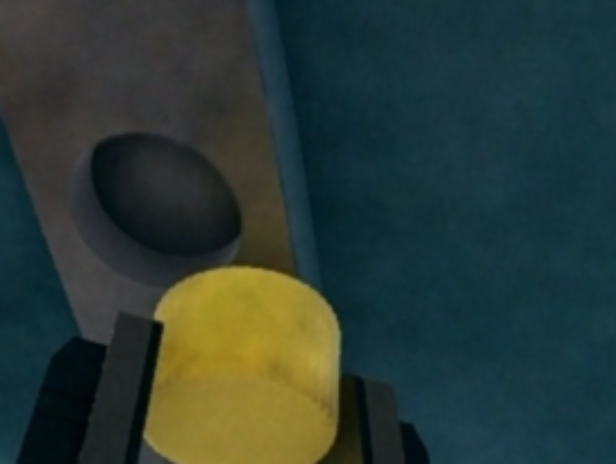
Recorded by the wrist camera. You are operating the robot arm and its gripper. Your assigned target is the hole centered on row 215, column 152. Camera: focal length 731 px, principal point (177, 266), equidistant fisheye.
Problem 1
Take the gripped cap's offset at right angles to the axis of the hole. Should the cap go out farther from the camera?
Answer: No

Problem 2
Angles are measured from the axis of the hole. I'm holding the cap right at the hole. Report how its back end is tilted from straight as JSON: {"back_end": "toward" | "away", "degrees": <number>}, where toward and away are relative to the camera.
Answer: {"back_end": "away", "degrees": 5}

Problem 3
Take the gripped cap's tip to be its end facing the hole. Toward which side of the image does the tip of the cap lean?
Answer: Left

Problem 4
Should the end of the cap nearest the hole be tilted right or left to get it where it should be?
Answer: right

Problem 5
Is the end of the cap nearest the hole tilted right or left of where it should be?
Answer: left

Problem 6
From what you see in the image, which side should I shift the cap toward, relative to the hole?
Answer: The left

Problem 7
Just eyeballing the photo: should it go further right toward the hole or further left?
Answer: It should go further left.

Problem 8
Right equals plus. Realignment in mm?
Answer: -22.4 mm
